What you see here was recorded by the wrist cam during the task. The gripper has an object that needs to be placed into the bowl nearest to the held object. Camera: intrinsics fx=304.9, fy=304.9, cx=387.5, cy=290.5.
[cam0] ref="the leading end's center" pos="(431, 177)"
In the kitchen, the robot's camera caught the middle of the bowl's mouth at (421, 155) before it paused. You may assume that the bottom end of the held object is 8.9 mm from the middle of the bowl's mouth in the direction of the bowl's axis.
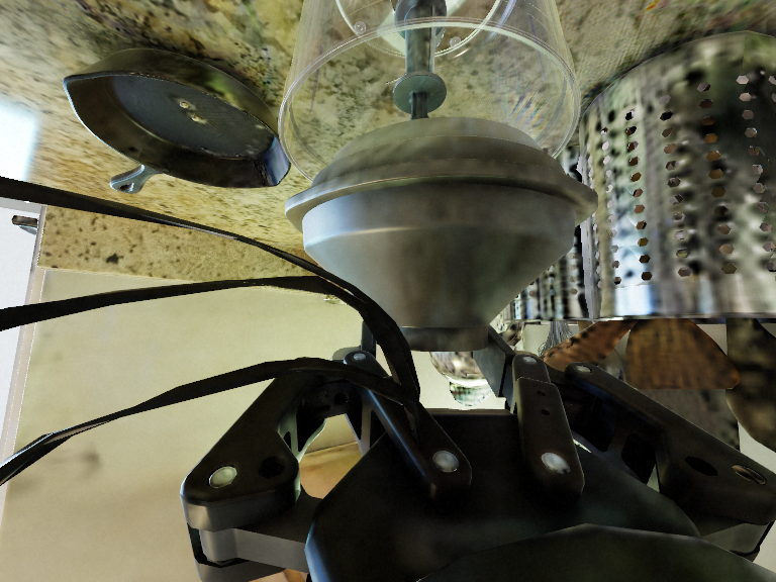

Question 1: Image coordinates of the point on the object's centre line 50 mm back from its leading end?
(431, 273)

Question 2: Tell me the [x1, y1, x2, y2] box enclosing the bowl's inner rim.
[285, 26, 570, 207]

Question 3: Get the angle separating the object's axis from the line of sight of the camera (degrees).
67 deg

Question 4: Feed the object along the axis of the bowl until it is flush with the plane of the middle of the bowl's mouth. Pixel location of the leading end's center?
(431, 160)

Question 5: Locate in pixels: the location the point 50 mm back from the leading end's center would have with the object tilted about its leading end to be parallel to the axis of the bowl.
(432, 272)

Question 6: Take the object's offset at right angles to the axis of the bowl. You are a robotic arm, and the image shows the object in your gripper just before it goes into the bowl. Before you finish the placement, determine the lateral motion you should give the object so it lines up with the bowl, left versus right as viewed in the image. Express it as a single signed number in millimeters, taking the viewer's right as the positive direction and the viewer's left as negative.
-5.4 mm

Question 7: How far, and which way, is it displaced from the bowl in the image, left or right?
5.4 mm right

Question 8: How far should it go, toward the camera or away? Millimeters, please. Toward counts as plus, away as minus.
+5.9 mm

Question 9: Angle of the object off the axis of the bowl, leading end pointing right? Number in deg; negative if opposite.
0

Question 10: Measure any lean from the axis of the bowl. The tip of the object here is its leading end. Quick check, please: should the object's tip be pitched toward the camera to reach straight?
No

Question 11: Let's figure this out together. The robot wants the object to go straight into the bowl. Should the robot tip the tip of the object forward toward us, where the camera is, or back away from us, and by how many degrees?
Back away from us, 5 degrees.

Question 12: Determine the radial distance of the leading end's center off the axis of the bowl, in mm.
7.9 mm
